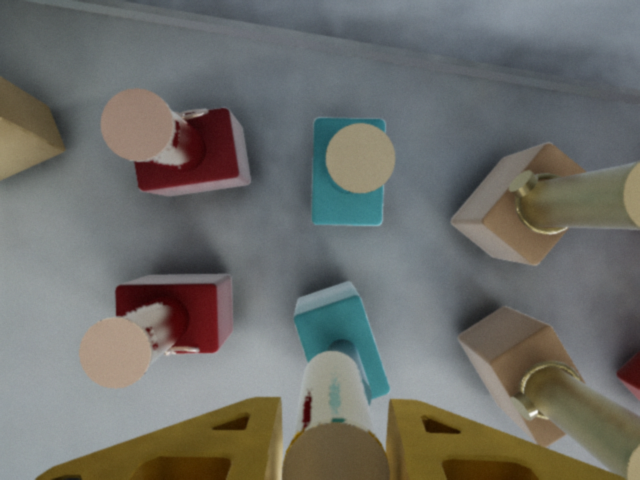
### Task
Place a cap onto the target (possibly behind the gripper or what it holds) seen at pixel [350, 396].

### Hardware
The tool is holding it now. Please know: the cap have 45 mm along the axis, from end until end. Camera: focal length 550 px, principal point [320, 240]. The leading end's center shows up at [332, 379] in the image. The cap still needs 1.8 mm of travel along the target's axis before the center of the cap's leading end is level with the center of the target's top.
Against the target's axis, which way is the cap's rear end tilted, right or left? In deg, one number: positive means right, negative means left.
-1
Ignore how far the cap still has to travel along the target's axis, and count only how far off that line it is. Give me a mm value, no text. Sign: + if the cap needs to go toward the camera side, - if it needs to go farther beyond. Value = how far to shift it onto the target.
-5.0
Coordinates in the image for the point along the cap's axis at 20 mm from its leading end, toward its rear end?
[333, 411]
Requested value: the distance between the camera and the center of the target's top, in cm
12.6 cm
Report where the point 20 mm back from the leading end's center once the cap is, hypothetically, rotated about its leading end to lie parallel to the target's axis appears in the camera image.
[335, 410]
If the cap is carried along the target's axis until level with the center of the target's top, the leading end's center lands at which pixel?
[331, 377]
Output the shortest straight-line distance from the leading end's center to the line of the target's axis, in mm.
6.1 mm
